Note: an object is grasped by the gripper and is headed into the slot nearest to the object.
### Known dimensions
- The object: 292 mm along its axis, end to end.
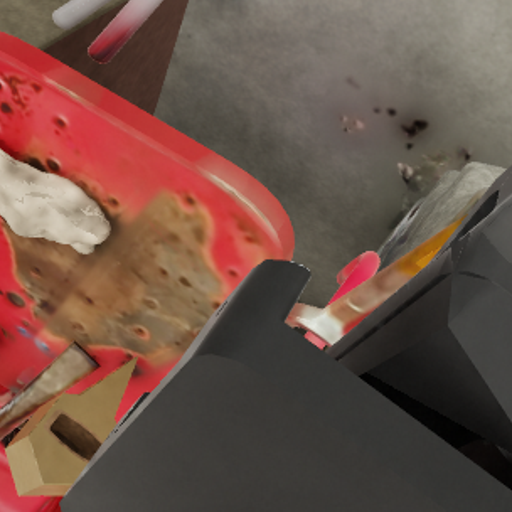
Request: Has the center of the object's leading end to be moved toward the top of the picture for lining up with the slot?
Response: Yes
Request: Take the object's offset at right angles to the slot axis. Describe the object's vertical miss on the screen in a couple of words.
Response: Too far down
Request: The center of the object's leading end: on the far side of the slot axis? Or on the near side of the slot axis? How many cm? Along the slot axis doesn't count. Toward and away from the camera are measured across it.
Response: 0.93 cm to the near side
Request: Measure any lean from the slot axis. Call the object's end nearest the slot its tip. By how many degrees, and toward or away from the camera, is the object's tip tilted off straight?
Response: 18 degrees, away from the camera.
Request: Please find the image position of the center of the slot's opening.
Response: [77, 438]
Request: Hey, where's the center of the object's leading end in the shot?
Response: [304, 340]
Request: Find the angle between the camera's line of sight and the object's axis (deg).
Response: 22
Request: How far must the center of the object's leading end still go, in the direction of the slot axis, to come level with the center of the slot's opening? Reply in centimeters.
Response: Unclear at this size: roughly 22.10 to 27.80 cm. A closer look would help.
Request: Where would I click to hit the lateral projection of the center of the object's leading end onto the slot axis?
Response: [312, 317]
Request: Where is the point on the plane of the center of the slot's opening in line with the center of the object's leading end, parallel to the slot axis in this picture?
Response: [67, 456]
